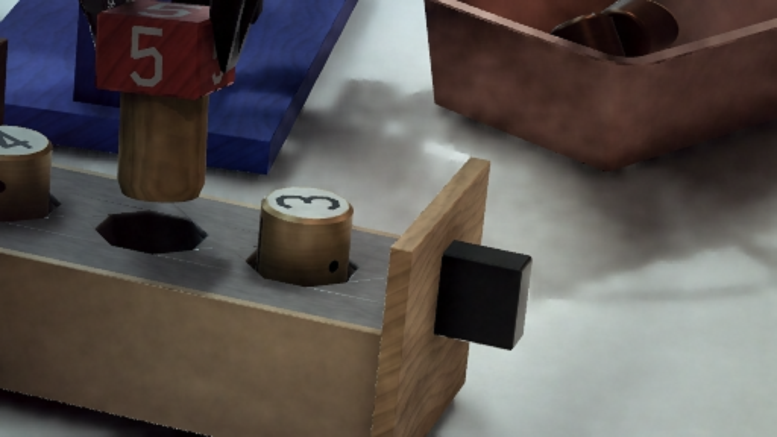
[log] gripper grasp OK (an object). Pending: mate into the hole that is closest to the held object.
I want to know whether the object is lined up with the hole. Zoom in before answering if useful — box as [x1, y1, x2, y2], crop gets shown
[0, 0, 380, 380]
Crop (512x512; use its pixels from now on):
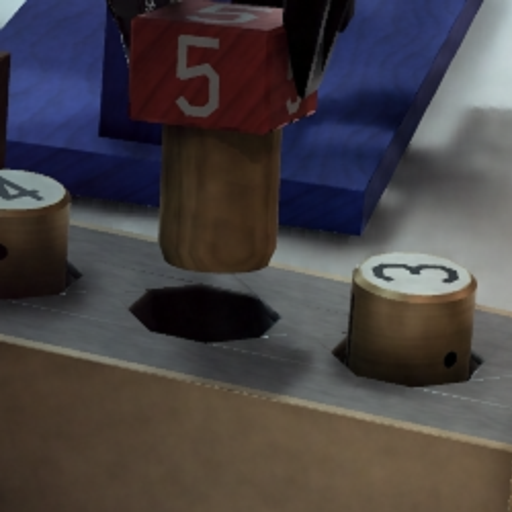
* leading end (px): x=216, y=262
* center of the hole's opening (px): x=204, y=313
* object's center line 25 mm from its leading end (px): x=221, y=141
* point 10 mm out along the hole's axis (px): x=207, y=267
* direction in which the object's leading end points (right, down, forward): [-0.06, 0.97, 0.22]
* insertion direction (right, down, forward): [-0.10, 0.92, 0.37]
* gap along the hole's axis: 11 mm
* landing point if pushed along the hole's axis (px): x=213, y=310

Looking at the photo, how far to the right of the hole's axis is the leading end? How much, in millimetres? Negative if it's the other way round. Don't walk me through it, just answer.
2

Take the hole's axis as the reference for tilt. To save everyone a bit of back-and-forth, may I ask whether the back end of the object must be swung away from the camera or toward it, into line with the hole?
Toward

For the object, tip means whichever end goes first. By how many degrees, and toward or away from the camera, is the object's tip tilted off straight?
10 degrees, toward the camera.
